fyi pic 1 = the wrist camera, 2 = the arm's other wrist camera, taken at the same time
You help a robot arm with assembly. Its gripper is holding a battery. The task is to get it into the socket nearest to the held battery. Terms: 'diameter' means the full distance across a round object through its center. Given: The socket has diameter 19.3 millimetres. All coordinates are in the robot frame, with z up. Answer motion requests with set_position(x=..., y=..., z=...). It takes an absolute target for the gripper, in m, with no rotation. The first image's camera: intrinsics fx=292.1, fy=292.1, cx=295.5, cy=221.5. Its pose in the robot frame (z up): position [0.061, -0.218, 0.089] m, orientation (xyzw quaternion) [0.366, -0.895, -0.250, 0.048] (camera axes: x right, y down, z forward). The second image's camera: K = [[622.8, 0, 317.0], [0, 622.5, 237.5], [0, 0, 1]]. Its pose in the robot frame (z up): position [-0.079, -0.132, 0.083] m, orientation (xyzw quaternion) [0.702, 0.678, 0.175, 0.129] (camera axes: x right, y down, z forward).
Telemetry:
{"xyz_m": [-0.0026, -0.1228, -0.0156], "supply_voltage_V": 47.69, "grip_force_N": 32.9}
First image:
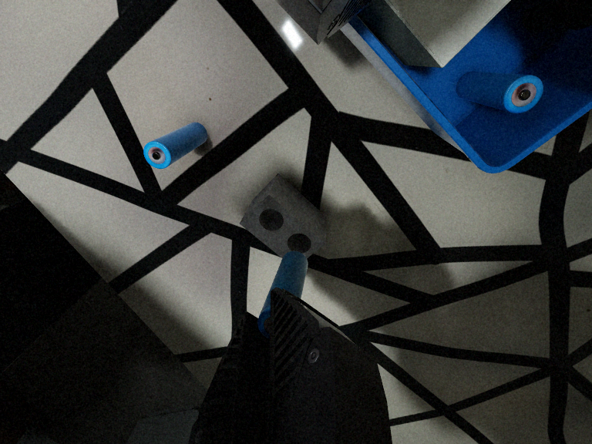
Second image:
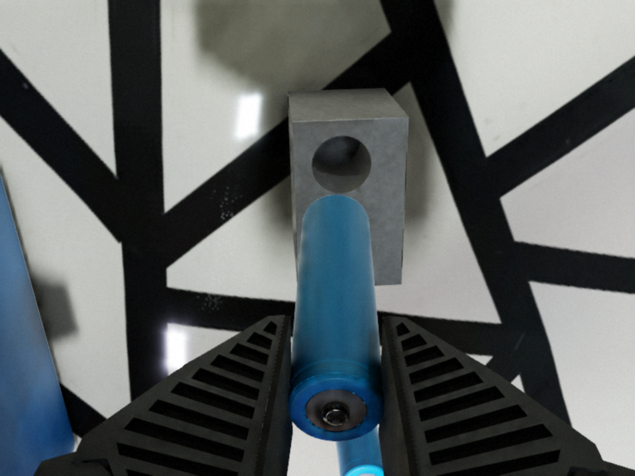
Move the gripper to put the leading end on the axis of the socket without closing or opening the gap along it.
set_position(x=-0.0075, y=-0.1174, z=-0.0156)
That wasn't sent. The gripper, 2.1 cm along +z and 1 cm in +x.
set_position(x=0.0074, y=-0.1228, z=0.0054)
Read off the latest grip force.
32.9 N
